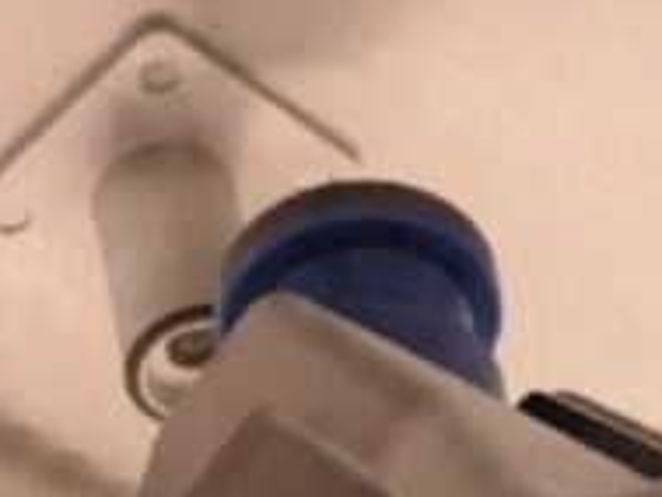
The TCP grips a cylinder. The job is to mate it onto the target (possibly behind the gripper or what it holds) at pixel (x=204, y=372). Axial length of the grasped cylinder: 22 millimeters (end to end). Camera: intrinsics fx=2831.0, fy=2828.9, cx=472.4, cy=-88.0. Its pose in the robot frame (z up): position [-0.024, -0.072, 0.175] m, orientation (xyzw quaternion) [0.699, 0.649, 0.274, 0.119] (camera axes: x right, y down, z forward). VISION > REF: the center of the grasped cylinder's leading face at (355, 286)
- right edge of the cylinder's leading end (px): (495, 258)
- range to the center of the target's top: 15.3 cm
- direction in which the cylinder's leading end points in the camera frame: [-0.11, -0.53, 0.84]
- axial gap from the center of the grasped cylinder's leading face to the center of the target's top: 2.8 mm
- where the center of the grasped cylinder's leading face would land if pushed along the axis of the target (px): (345, 253)
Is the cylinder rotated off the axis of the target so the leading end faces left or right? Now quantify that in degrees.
right, 7 degrees
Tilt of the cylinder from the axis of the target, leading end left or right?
right
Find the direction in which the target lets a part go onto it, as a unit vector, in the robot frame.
[0.00, 0.00, -1.00]
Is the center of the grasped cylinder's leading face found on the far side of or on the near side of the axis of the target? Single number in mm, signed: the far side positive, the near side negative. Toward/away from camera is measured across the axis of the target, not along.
-5.3
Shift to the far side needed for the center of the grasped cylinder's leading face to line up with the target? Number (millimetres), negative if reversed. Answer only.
5.3
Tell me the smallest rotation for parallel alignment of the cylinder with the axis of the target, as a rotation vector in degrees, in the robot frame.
[-7, 0, 0]
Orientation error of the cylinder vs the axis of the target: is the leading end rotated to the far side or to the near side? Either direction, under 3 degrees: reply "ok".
ok
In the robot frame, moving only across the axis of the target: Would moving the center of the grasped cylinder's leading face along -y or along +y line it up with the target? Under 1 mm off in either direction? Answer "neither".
-y
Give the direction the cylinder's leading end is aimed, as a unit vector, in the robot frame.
[0.01, 0.12, -0.99]
